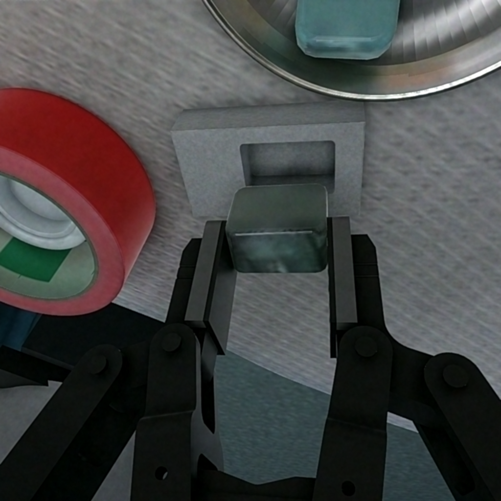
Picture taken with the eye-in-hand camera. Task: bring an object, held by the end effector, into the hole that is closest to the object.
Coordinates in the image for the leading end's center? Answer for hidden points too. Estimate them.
[282, 205]

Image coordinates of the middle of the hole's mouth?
[288, 169]

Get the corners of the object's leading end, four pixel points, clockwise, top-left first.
[238, 185], [323, 181], [325, 224], [246, 226]

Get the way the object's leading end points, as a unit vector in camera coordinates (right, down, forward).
[0.14, -0.67, 0.73]

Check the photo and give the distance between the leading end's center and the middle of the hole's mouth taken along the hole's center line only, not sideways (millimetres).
26.6 mm

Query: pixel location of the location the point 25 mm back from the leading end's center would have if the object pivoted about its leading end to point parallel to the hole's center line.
[275, 254]

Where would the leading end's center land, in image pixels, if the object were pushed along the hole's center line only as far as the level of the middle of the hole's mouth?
[289, 165]

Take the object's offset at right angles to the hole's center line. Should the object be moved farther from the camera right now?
Yes

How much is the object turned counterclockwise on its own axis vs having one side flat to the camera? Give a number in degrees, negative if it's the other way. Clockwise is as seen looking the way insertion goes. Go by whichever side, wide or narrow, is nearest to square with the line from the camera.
12

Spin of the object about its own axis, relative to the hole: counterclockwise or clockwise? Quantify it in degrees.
Counterclockwise, 1°
